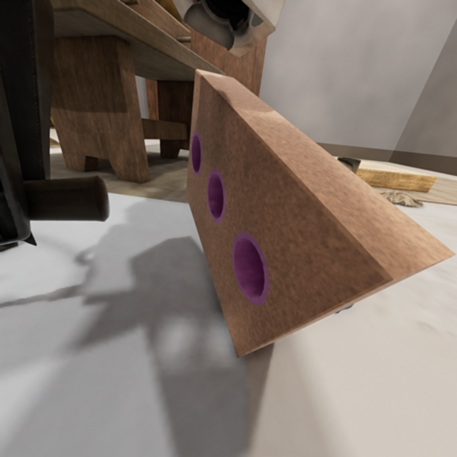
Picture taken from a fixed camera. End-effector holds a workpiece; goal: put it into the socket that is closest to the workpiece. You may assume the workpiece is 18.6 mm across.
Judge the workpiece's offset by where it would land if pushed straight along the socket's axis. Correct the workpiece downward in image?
Yes

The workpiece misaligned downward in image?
No

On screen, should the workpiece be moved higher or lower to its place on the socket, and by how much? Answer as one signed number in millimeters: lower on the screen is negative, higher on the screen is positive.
-1 mm

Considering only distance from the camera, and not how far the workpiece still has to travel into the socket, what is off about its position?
It is too close to the camera

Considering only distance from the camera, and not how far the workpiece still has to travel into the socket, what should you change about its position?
Move it farther from the camera
